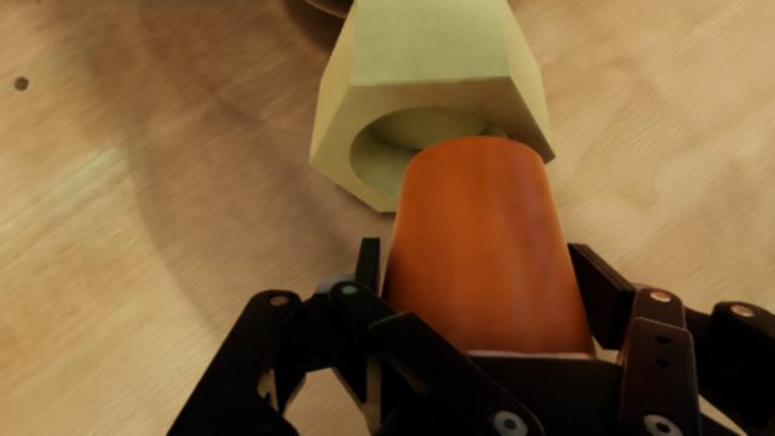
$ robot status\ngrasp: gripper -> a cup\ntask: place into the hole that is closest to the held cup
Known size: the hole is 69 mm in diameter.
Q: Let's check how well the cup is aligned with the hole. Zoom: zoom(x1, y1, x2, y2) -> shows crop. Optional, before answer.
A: zoom(200, 26, 610, 436)
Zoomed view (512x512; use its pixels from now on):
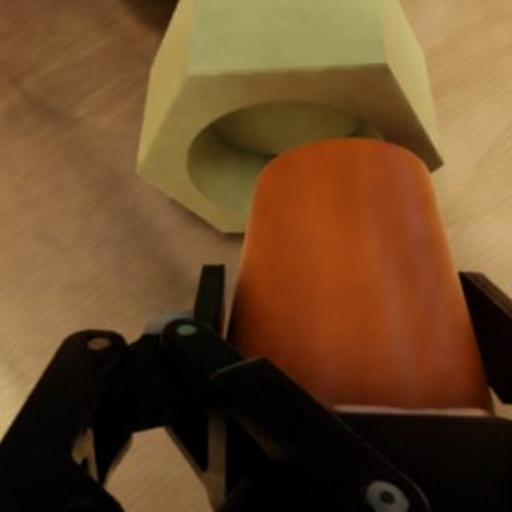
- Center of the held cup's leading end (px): (339, 179)
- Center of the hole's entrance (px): (285, 170)
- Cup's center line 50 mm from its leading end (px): (344, 326)
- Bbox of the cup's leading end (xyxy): [259, 134, 424, 213]
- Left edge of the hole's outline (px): (188, 176)
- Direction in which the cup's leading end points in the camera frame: [0.05, -0.93, 0.37]
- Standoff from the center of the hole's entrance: 5.6 mm
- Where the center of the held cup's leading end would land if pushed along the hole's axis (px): (338, 165)
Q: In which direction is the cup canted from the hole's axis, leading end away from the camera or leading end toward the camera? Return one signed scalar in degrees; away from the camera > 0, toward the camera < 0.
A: -5
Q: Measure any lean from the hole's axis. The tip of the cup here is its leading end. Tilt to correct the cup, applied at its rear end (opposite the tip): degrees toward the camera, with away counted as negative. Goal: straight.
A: 5°
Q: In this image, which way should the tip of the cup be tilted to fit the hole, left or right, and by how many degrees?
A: Left, 2 degrees
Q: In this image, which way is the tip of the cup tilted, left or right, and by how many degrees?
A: Right, 2 degrees
